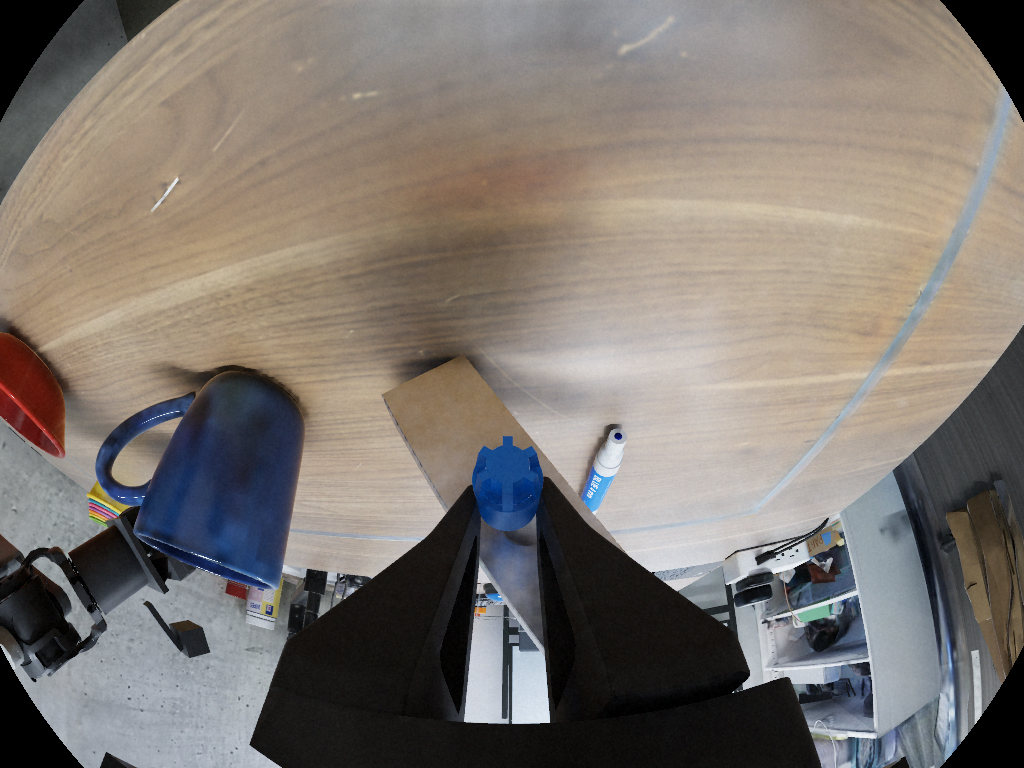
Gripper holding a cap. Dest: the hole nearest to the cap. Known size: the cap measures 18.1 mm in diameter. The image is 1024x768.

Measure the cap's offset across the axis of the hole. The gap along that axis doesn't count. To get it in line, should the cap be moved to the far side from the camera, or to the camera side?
To the far side from the camera, 1.9 mm.
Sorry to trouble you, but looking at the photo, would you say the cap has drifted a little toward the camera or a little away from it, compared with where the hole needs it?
toward
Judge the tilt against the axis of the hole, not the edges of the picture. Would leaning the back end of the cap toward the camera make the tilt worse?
Yes
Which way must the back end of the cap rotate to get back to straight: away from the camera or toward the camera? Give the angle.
Away from the camera, 3°
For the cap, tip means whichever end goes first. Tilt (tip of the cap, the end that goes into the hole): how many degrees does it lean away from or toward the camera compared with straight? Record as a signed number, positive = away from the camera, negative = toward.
3°
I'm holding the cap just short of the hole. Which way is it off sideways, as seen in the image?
Left.
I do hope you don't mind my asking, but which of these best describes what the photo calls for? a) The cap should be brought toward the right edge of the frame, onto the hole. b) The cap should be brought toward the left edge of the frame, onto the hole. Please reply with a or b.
a
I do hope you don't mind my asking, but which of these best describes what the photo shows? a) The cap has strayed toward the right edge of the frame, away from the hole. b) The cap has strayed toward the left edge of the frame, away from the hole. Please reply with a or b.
b
